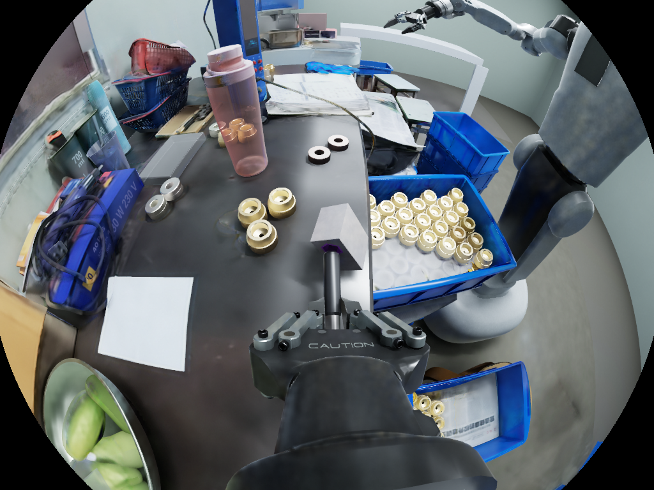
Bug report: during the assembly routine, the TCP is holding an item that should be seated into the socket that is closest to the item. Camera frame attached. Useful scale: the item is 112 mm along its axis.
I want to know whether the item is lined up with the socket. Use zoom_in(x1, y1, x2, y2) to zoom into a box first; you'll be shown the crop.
zoom_in(270, 240, 370, 340)
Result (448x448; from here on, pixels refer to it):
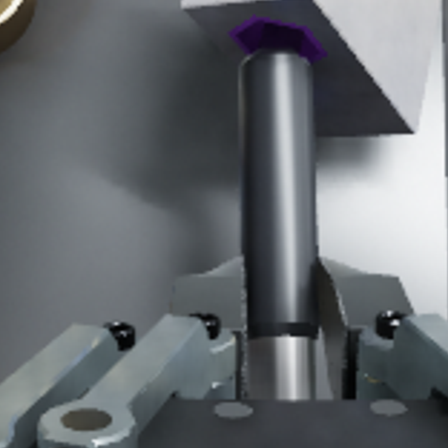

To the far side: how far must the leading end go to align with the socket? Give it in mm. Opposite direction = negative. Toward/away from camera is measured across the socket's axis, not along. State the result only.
-2.3

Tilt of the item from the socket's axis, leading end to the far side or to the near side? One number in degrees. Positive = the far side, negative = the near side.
-4

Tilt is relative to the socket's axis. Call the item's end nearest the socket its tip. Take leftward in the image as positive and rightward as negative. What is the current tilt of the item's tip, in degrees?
15°

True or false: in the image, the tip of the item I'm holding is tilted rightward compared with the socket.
False

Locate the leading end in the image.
(275, 58)

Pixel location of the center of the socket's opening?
(277, 43)

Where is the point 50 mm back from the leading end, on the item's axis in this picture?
(279, 268)

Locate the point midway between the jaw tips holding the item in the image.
(279, 269)

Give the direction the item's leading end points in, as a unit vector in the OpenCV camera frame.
[-0.01, -0.90, 0.44]

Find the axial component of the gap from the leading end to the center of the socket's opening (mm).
2.7 mm

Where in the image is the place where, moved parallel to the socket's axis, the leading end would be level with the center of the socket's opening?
(277, 48)

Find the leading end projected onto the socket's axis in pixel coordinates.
(275, 53)

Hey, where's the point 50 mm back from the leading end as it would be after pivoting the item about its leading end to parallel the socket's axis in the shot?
(222, 257)
